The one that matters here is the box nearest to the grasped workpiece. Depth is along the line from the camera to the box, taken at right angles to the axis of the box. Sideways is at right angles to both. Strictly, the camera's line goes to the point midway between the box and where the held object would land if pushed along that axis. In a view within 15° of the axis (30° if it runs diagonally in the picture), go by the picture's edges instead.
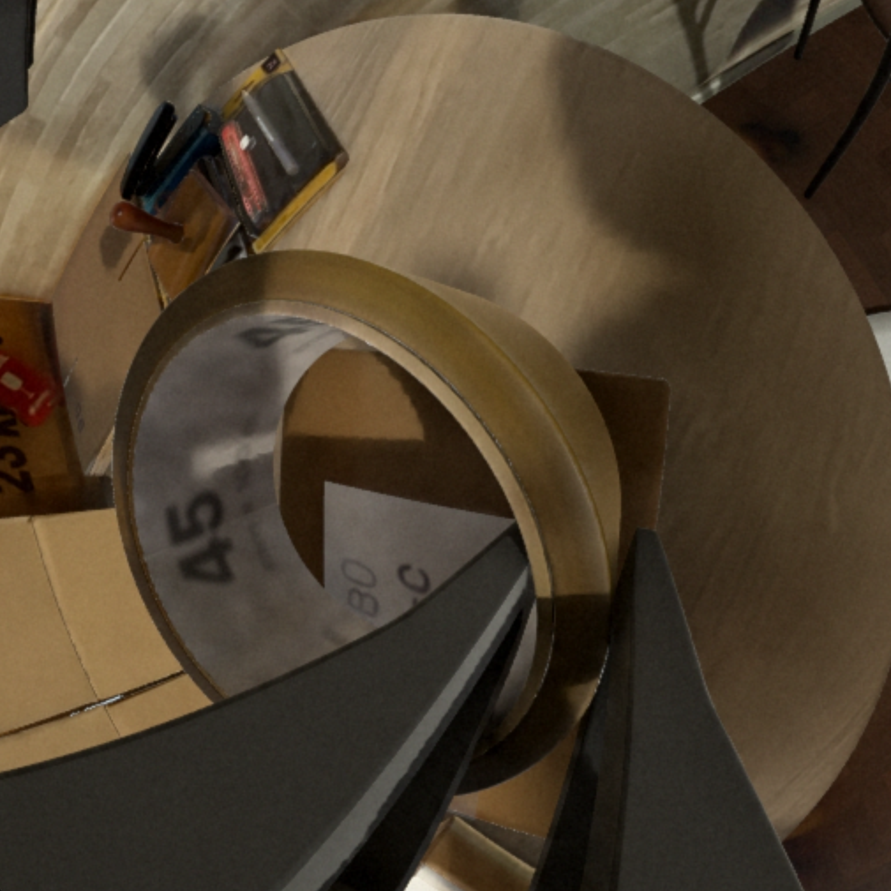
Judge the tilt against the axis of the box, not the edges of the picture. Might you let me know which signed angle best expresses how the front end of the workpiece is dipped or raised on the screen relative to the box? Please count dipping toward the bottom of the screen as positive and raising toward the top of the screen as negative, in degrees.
-8°
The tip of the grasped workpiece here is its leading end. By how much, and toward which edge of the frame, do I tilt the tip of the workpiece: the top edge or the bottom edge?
8° toward the bottom edge
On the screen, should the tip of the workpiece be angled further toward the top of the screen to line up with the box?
No
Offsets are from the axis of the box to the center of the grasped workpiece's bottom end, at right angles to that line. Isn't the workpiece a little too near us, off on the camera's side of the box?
Yes
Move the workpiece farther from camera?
Yes
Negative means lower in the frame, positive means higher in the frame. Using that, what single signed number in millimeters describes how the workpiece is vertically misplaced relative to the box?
+30 mm
